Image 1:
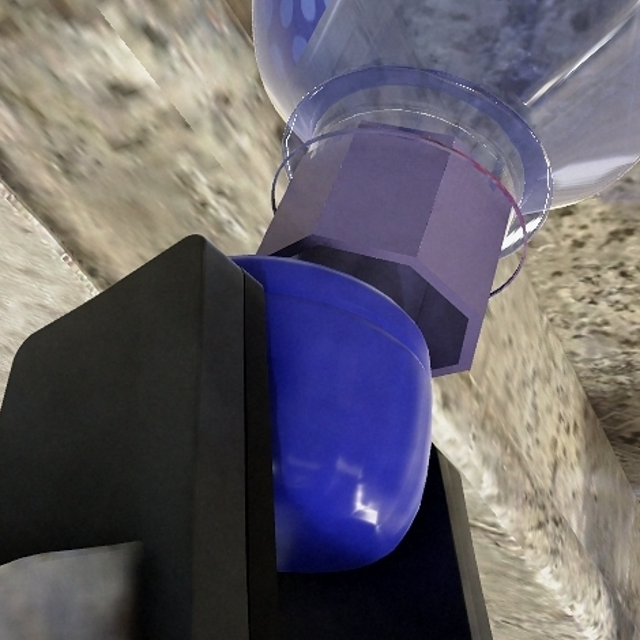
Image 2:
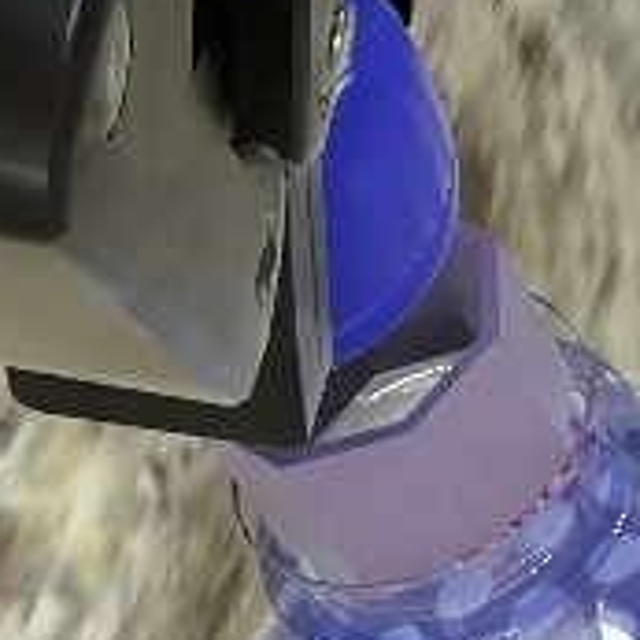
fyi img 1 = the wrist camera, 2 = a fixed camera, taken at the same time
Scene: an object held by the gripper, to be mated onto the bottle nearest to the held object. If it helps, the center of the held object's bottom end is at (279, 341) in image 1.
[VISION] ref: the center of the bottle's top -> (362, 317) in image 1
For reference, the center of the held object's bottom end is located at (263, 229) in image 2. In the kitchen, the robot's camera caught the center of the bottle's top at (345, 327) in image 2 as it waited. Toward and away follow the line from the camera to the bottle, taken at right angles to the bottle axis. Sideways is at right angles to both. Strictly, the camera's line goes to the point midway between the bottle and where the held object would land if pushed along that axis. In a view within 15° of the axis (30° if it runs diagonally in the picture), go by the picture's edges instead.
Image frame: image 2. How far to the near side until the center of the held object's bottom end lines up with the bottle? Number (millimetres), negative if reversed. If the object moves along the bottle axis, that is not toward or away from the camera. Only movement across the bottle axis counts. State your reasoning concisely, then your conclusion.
Image 2: leading end at (263, 229), bottle at (345, 327)
Image 1: leading end at (279, 341), bottle at (362, 317)
Let g be the gap along the axis, d the offset away from image 2's camera, and s the offset to the right in image 2
s ≈ -1.3 mm
In image 2 it looks 9.5 mm out along the axis: 0.75 g + 0.67 d = 9.5
In image 1 it looks -7.3 mm across the axis (right is positive): -0.98 d + 0.21 s = -7.3
Solving: g = 6.3 mm, d = 7.2 mm
=> 7.2
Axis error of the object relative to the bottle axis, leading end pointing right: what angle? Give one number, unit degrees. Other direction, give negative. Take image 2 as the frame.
-4
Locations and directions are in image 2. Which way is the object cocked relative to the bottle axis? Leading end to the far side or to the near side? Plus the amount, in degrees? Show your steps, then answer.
Leading end at (263, 229)
10 mm back along its center line: (224, 150)
If it were straight, that would be at (206, 140)
The difference has a component of 16.0 px to the near side
At about 8.57 px/mm, that's 16.0 / 8.57 = 1.9 mm
Its rear end leans asin(1.9 / 10) = 11° that way, so its leading end points to the far side
=> Far side, 11°
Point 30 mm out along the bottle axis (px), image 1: (265, 590)
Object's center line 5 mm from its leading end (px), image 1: (272, 383)
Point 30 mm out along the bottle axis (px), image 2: (173, 51)
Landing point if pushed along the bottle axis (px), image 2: (297, 283)
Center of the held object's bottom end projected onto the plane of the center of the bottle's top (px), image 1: (299, 294)
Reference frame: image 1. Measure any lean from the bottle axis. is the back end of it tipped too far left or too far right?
right
